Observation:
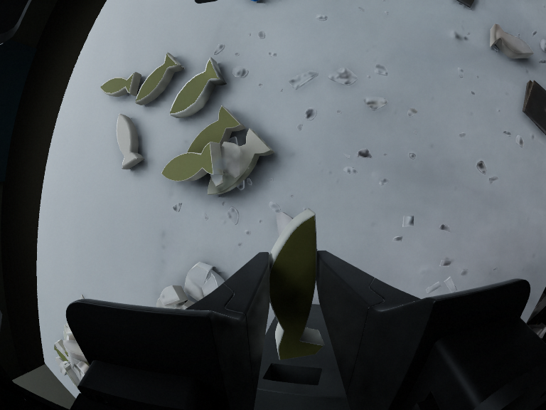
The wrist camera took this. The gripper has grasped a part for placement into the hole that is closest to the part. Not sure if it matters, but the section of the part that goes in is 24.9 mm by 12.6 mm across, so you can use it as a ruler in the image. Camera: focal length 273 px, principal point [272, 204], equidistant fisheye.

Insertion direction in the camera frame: [0.00, 1.00, 0.05]
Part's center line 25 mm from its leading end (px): [296, 301]
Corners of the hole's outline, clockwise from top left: [269, 362], [322, 368], [319, 385], [262, 379]
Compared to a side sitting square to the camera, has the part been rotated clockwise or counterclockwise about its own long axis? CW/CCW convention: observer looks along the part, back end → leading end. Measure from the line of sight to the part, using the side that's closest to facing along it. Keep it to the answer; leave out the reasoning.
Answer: Counterclockwise
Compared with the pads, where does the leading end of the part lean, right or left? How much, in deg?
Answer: 0°
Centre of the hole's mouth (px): [293, 374]
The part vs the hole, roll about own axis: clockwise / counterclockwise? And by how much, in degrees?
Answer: 22° counterclockwise
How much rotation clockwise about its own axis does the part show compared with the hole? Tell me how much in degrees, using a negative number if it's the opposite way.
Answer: -22
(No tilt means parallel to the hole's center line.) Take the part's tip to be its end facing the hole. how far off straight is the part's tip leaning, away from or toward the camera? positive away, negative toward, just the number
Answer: +2°
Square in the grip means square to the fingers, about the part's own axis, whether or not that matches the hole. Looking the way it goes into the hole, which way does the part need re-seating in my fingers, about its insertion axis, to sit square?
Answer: Clockwise
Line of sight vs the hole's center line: 52°
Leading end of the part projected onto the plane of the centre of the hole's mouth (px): [294, 374]
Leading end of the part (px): [295, 350]
